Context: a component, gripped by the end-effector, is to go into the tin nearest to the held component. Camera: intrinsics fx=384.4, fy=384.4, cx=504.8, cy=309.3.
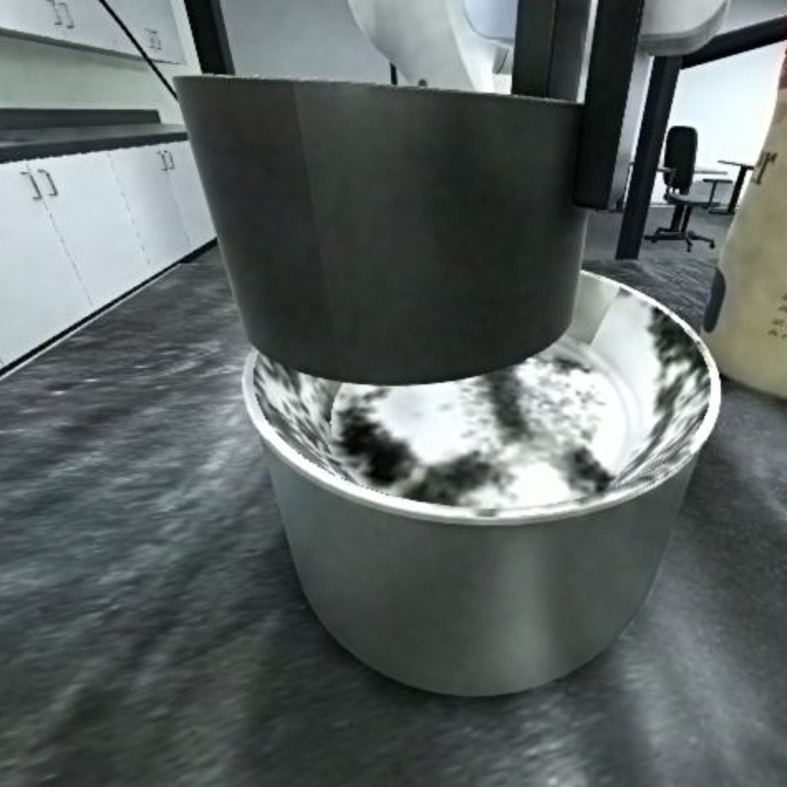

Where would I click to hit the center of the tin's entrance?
(489, 324)
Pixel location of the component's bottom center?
(421, 291)
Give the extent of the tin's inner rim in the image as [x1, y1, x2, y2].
[255, 257, 709, 504]
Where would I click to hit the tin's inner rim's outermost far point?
(478, 257)
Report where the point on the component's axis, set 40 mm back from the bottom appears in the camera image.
(413, 139)
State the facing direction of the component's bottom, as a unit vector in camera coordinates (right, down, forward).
[-0.05, 0.89, 0.45]
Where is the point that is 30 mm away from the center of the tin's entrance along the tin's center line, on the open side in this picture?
(494, 217)
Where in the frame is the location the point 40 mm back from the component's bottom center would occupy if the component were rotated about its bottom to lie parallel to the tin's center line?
(415, 139)
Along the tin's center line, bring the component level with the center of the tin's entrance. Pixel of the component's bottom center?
(422, 311)
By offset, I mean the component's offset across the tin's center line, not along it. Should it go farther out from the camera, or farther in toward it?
Farther in toward the camera, 8.1 mm.
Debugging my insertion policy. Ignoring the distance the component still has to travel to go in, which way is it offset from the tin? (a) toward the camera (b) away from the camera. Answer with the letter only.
b
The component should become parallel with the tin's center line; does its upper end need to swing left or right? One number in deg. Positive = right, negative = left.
1
